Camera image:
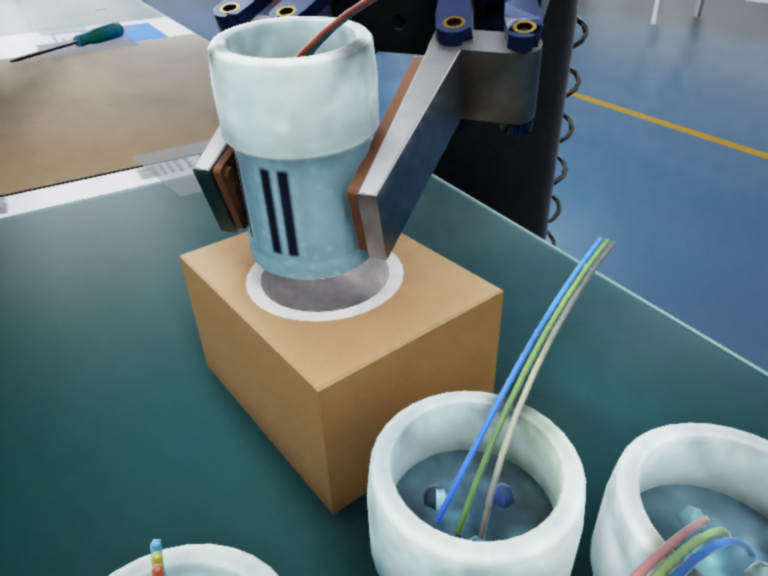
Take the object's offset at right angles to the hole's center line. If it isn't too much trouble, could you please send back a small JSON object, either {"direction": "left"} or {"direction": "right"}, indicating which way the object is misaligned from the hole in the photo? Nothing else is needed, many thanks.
{"direction": "left"}

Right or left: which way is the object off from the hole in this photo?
It's off to the left.

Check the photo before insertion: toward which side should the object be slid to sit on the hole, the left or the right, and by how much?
The right, 1.9 mm

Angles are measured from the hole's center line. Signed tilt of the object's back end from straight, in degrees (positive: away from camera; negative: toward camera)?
-4.2°

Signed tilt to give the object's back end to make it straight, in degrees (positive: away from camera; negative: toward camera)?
+4.2°
